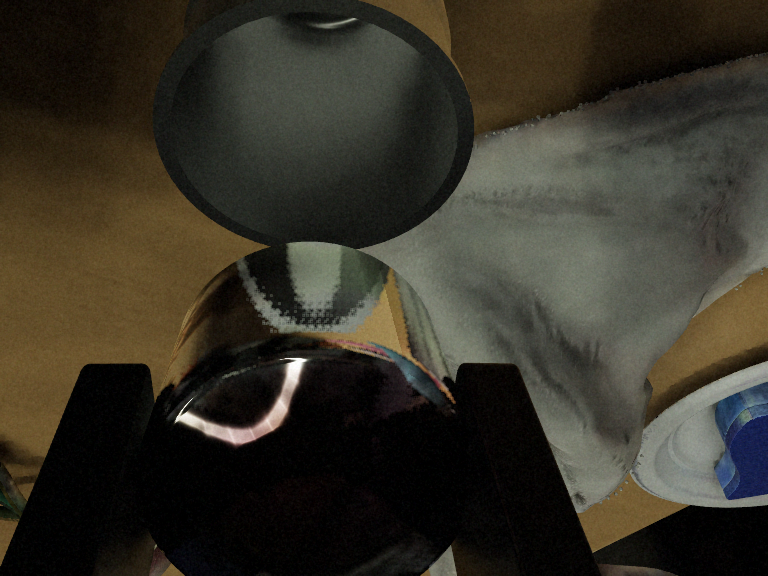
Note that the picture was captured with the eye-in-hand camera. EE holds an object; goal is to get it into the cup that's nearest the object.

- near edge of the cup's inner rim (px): (321, 10)
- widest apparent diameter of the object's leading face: 258 px
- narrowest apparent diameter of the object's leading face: 226 px
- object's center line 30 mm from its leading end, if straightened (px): (302, 569)
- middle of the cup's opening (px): (316, 143)
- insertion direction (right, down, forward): [-0.04, -0.76, 0.64]
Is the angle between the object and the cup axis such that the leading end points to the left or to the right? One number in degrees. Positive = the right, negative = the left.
-1
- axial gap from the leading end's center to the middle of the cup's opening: 45.2 mm
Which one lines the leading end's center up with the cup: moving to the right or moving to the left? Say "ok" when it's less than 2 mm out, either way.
ok
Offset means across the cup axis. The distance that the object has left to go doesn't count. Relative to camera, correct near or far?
Near
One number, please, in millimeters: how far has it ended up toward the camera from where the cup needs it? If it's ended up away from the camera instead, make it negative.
-4.0 mm
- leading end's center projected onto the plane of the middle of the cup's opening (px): (316, 160)
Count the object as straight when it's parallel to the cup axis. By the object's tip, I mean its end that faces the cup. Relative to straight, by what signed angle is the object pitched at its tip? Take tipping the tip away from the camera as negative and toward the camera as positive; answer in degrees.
-27°
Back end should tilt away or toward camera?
away
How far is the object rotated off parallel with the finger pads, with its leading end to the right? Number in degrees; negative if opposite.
1
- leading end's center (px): (309, 361)
